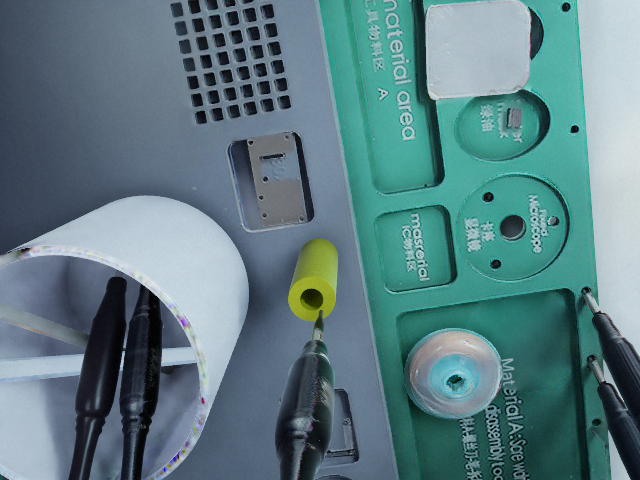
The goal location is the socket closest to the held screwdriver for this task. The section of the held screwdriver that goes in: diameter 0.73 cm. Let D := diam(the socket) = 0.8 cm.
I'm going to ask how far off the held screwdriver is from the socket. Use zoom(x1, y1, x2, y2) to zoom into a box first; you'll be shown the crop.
zoom(270, 270, 370, 370)
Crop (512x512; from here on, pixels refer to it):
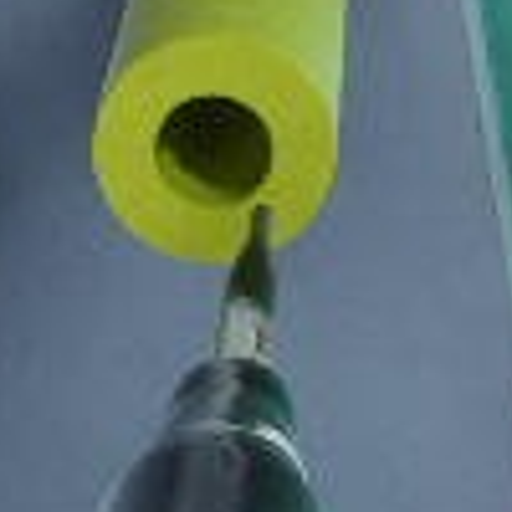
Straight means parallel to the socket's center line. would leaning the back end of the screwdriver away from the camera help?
yes
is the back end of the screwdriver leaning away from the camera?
no
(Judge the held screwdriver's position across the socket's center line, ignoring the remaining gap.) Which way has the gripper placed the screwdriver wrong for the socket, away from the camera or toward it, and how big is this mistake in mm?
Away from the camera, 2.9 mm.
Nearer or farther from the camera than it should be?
farther
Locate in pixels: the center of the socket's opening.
[213, 151]
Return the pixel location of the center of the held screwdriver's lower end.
[263, 207]
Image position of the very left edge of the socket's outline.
[154, 142]
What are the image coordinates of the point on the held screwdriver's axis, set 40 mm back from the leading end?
[227, 449]
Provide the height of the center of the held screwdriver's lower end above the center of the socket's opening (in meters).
0.0015 m
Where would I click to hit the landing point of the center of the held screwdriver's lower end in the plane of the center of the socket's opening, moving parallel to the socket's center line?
[264, 199]
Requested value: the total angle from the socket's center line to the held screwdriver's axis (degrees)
2°
